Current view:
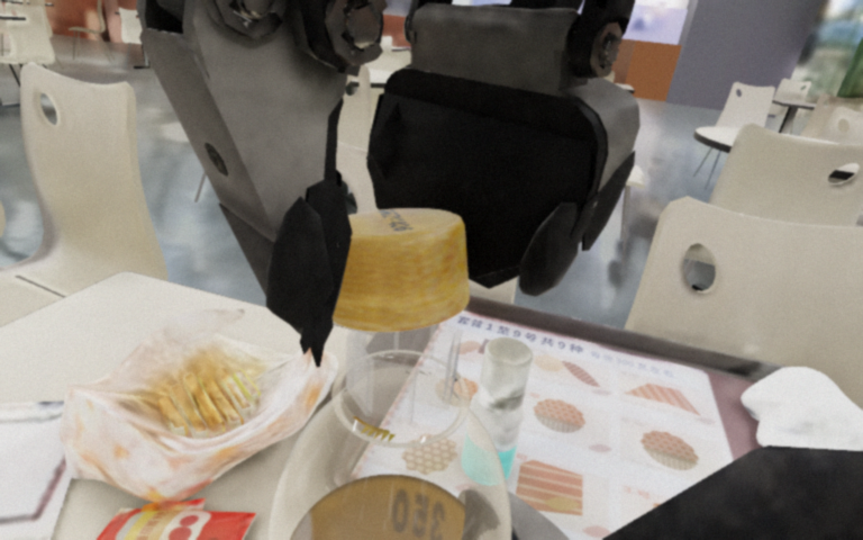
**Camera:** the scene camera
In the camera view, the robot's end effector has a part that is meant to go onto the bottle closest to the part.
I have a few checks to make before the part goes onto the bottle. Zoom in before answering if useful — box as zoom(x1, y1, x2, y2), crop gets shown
zoom(260, 170, 500, 410)
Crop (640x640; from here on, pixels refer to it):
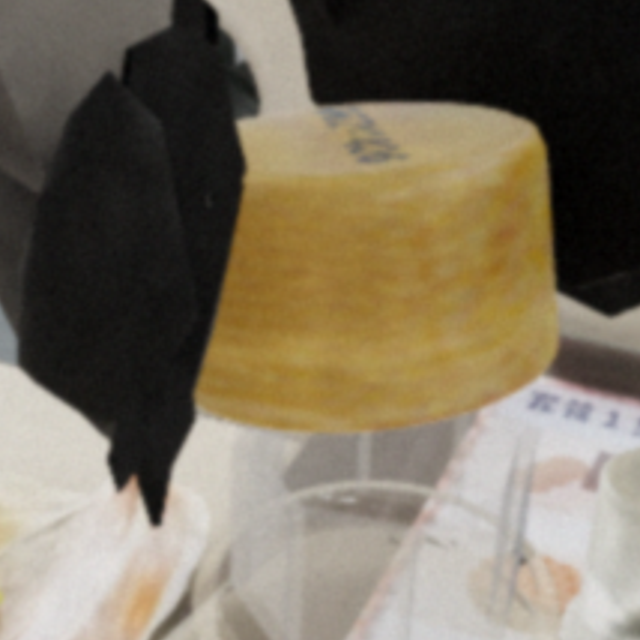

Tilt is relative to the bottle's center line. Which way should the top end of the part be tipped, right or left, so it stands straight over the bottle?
It should be tipped right.

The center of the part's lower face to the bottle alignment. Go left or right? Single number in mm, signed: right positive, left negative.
2.1

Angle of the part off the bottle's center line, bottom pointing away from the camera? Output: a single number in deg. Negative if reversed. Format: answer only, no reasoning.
-10.2

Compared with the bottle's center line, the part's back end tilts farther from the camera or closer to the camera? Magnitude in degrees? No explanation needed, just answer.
10.2 degrees farther

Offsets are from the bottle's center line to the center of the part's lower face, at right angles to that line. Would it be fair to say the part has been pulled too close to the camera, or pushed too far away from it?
pushed

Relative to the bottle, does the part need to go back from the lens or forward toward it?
Forward toward the lens, 2.3 mm.

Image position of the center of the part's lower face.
[368, 355]

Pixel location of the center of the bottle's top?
[389, 439]

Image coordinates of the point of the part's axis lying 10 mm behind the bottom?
[358, 230]

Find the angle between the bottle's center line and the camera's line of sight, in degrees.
55.3

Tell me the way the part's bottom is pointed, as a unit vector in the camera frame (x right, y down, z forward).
[0.06, 0.95, 0.30]

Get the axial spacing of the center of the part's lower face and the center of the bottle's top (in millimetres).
5.9

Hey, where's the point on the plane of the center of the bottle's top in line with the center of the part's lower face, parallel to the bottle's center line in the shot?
[364, 420]

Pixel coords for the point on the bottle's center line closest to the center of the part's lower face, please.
[395, 373]

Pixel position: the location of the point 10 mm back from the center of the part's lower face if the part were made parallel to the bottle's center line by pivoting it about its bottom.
[377, 238]
